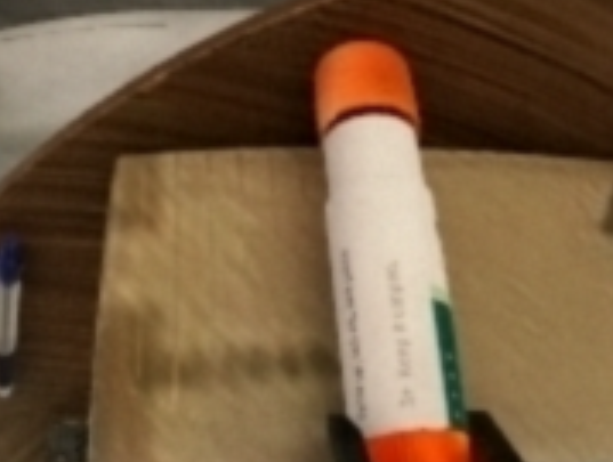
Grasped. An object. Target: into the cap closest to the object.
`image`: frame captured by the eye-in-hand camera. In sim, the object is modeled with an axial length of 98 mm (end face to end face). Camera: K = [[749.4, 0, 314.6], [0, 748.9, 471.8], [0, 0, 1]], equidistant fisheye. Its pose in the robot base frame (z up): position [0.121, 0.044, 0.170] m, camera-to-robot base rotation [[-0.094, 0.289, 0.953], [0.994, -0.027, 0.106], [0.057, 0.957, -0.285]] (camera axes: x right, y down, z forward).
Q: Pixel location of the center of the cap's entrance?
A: (370, 137)

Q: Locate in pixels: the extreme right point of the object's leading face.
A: (415, 136)

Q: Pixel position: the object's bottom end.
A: (370, 142)

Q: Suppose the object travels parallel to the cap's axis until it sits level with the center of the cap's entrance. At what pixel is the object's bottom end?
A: (369, 136)

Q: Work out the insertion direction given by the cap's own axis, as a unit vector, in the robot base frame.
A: [0.00, 0.00, -1.00]

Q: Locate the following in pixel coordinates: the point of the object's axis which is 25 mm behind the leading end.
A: (382, 224)

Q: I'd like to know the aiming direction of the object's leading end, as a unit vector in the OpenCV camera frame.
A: [-0.09, -0.98, 0.18]

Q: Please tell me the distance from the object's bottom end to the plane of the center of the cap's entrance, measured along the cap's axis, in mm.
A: 1.9

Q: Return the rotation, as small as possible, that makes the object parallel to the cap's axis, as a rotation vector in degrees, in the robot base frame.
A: [2, -6, 0]

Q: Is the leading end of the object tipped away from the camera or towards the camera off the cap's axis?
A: towards

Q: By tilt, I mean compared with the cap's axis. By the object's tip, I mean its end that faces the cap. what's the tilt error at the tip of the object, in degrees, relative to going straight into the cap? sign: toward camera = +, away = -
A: +6°

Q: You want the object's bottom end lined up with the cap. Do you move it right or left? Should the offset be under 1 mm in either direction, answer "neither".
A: neither

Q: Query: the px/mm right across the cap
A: 3.9
